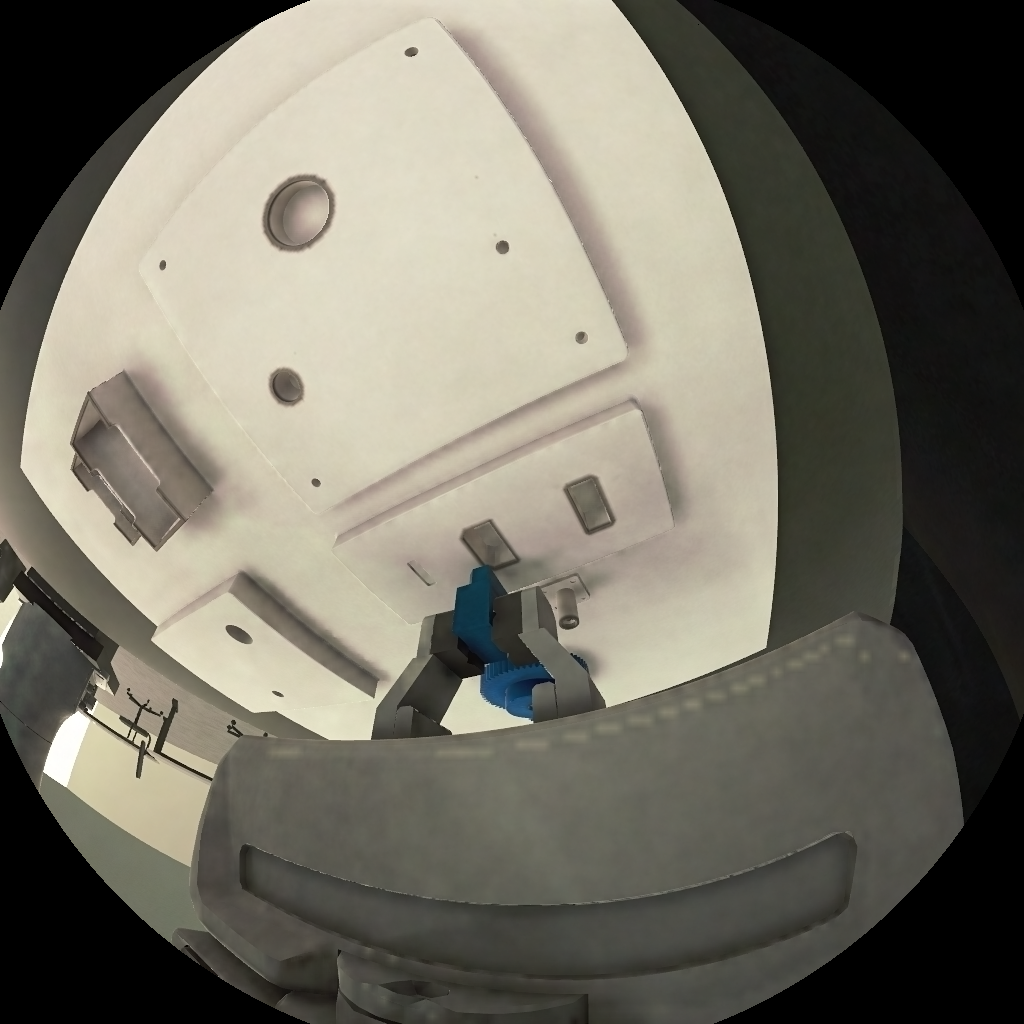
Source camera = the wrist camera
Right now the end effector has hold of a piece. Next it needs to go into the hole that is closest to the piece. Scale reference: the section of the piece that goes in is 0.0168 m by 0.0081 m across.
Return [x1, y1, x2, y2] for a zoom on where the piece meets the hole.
[390, 500, 570, 680]
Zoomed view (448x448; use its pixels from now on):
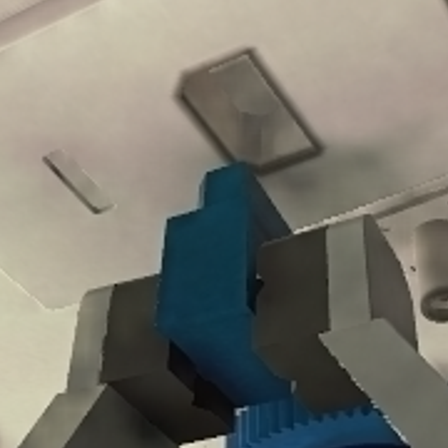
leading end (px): (245, 206)
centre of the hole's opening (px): (245, 119)
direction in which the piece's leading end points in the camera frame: [-0.01, -0.61, 0.80]
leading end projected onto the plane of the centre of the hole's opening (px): (245, 173)
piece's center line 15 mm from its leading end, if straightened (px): (243, 291)
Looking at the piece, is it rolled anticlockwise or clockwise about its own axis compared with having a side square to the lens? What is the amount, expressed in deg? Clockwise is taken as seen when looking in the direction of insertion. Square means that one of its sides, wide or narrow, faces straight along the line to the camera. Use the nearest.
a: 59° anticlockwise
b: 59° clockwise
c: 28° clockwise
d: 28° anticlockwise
d
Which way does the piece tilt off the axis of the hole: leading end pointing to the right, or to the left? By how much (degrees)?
1° right
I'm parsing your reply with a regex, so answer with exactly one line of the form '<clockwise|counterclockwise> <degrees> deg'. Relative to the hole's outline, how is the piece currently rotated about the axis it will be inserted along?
clockwise 4 deg
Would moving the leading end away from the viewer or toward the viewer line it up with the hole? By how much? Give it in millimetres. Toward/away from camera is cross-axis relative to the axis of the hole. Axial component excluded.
10.7 mm toward
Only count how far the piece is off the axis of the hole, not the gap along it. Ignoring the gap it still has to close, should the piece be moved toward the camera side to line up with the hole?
Yes
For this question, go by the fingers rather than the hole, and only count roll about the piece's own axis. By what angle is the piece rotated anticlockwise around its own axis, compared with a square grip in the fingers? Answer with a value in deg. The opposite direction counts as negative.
0
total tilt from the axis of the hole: 1°
